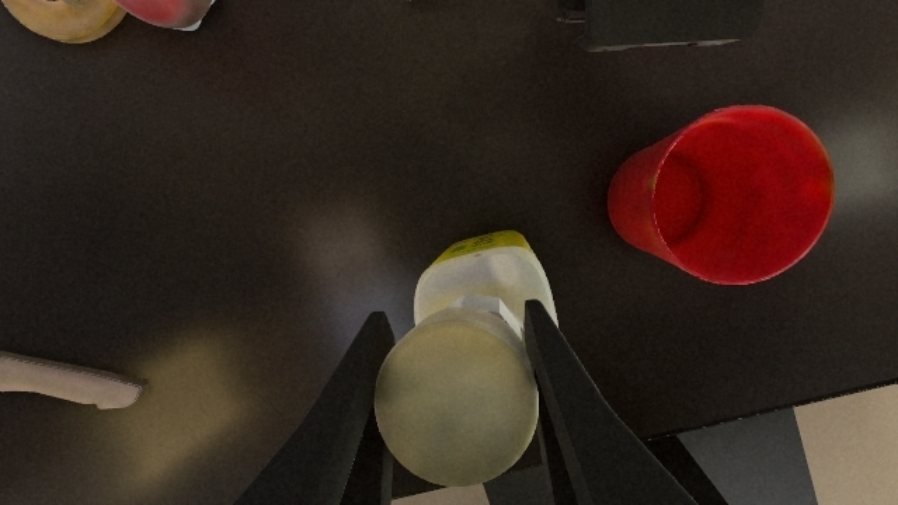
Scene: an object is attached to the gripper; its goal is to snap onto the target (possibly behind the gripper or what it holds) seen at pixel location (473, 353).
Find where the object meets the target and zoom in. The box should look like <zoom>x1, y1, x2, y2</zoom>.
<zoom>330, 230, 570, 470</zoom>
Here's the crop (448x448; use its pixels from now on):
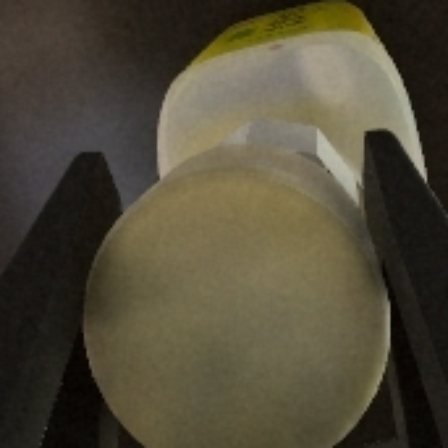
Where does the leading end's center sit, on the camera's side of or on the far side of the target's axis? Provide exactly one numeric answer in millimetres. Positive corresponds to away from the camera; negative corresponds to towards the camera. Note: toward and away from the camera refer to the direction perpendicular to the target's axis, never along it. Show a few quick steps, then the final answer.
Leading end at (247, 269), target at (268, 230)
Gap along the axis ≈ 15.7 mm
Pushed straight on, it lands at (256, 226)
Its miss has a component of 2.1 px towards the camera
Scale that way ≈ 6.18 px/mm
Offset = 2.1 / 6.18 = 0.3 mm
Final answer: -0.3
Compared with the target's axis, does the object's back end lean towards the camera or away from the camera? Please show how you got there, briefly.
Leading end at (247, 269)
20 mm back along its center line: (233, 325)
If it were straight, that would be at (232, 349)
The difference has a component of 23.7 px towards the camera
At about 8.66 px/mm, that's 23.7 / 8.66 = 2.7 mm
Its back end leans asin(2.7 / 20) = 8° that way, so its leading end points away from the camera
Final answer: towards
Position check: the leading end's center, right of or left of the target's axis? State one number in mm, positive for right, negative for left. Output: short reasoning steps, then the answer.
Leading end at (247, 269), target at (268, 230)
Gap along the axis ≈ 15.7 mm
Pushed straight on, it lands at (256, 226)
Its miss has a component of 12.6 px left
Scale that way ≈ 6.51 px/mm
Offset = 12.6 / 6.51 = 1.9 mm
Final answer: -1.9
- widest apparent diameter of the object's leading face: 255 px
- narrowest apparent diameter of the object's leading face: 248 px
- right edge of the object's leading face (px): (375, 296)
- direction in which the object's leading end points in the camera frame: [0.11, 0.01, 0.99]
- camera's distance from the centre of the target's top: 11.9 cm
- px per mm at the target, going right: 6.5
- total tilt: 8 deg
